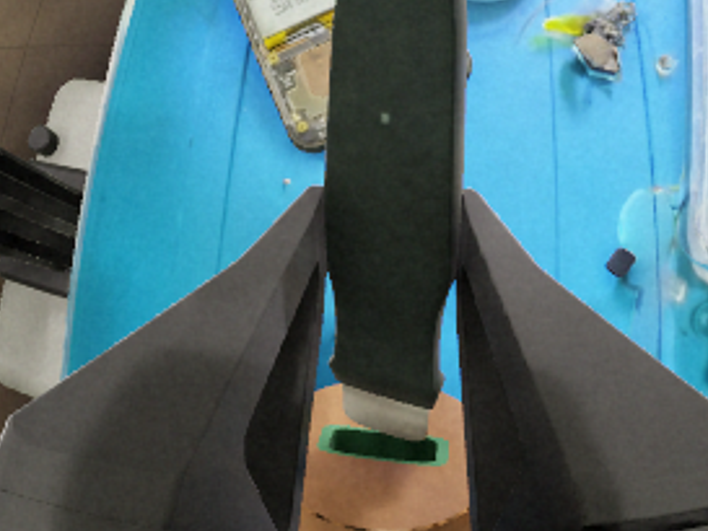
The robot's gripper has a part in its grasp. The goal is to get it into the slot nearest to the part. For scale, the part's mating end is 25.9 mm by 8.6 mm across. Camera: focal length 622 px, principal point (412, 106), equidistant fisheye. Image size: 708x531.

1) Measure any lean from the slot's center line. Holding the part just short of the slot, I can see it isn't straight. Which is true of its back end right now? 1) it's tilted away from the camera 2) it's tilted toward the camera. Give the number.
2

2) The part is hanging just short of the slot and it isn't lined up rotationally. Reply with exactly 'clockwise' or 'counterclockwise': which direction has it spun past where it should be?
clockwise

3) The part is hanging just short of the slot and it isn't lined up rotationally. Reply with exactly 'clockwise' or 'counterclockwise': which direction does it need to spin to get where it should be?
counterclockwise

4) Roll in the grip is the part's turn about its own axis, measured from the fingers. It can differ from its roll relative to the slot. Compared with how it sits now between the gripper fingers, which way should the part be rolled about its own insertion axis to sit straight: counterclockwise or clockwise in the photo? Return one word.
counterclockwise

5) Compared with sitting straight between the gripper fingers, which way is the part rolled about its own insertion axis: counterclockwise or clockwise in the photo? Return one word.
clockwise
